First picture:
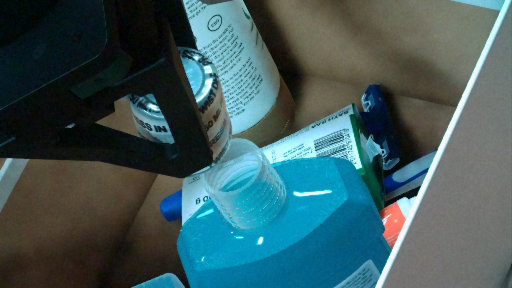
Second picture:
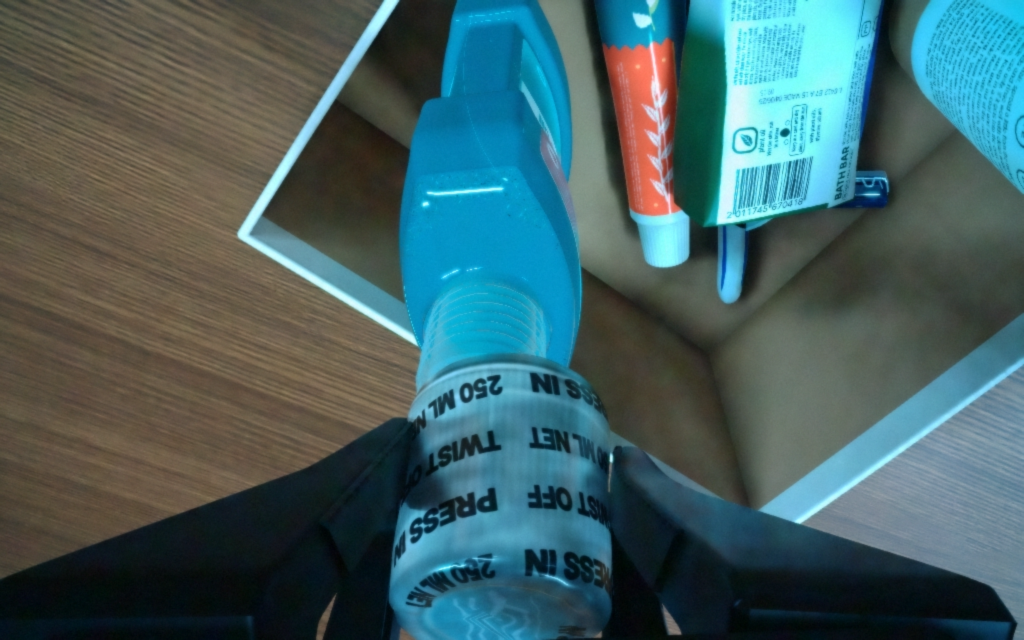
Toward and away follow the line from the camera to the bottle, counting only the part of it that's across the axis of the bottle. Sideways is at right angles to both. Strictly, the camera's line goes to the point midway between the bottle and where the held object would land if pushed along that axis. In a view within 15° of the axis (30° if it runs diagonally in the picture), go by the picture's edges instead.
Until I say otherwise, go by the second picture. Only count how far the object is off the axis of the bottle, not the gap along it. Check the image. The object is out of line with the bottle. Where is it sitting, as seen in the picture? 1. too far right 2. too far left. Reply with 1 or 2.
1
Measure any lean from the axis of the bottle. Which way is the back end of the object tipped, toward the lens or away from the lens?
Away from the lens
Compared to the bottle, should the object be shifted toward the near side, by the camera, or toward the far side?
Toward the far side, 11 mm.
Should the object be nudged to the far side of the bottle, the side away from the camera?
Yes
